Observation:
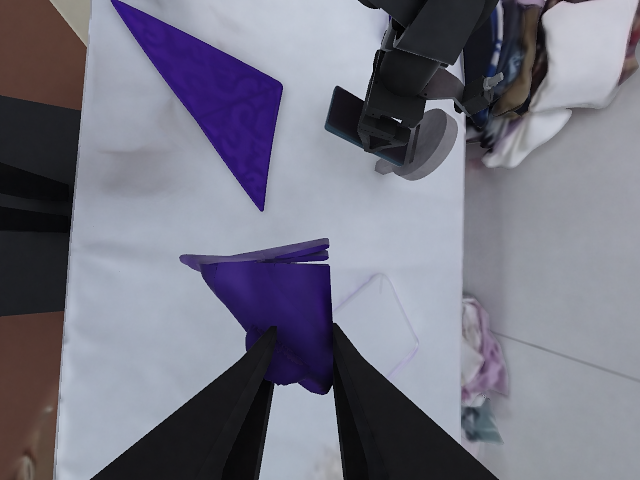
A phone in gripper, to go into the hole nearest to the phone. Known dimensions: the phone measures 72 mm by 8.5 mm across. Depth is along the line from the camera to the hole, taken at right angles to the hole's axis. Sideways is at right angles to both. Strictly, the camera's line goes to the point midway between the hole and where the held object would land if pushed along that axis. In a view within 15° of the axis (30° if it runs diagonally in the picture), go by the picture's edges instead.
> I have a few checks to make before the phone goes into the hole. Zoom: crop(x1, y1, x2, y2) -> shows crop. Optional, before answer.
crop(310, 80, 440, 210)
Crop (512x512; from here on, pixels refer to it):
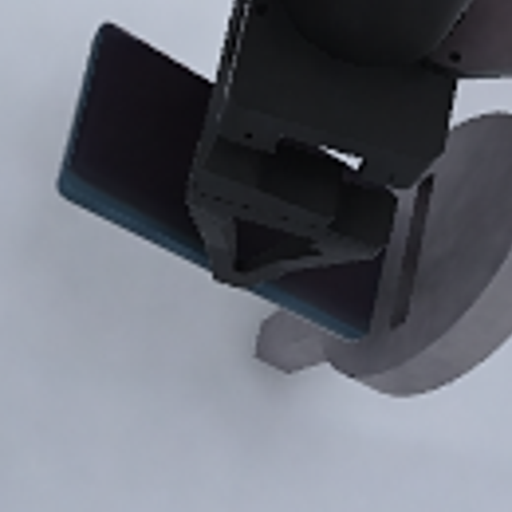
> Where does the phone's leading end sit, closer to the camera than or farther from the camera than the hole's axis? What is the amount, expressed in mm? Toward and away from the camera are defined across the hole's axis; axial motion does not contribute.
Can't tell exactly from this view: somewhere between 2 mm closer and 11 mm farther. A closer look or another angle would help.
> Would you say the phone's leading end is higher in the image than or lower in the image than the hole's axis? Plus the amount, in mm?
lower, 13 mm
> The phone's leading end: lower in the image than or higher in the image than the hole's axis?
lower
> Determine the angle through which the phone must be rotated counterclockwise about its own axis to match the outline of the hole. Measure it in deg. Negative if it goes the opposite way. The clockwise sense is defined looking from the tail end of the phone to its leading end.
0
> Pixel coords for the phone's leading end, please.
[378, 270]
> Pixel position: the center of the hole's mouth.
[412, 251]
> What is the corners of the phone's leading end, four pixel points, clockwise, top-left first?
[385, 206], [399, 197], [370, 336], [356, 343]
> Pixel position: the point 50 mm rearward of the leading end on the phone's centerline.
[290, 222]
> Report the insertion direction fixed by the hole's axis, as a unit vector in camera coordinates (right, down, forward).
[0.90, 0.25, 0.36]
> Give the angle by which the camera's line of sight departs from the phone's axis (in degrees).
59°
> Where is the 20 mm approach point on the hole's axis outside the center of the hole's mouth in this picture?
[378, 231]
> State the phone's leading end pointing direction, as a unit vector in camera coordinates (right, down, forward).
[0.91, 0.25, 0.34]
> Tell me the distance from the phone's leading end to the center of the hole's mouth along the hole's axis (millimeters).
6 mm
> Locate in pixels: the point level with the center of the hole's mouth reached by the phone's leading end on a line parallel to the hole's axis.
[388, 275]
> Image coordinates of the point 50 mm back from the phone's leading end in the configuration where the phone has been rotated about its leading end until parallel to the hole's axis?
[292, 221]
